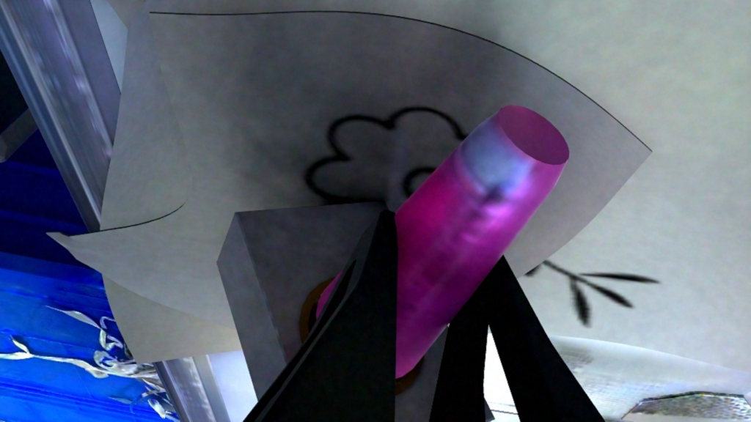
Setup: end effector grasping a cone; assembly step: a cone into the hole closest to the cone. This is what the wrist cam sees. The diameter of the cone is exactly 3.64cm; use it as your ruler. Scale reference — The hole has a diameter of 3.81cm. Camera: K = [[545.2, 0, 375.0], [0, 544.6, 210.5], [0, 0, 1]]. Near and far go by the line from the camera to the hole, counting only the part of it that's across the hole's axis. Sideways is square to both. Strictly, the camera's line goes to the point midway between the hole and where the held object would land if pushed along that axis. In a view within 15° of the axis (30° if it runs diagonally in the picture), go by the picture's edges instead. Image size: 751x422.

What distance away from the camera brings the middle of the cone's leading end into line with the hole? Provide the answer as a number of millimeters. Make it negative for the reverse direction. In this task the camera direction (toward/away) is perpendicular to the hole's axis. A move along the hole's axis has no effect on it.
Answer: 2.9
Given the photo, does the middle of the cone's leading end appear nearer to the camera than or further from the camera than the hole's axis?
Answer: Nearer
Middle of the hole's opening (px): (364, 333)
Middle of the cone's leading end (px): (371, 324)
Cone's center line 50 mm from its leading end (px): (451, 231)
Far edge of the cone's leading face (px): (400, 290)
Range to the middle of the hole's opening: 18.4 cm
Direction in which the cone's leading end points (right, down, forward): [-0.40, 0.61, 0.69]
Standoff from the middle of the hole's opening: 10.1 mm
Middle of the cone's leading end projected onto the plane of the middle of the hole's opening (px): (359, 338)
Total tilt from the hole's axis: 0°
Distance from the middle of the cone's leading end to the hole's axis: 2.9 mm
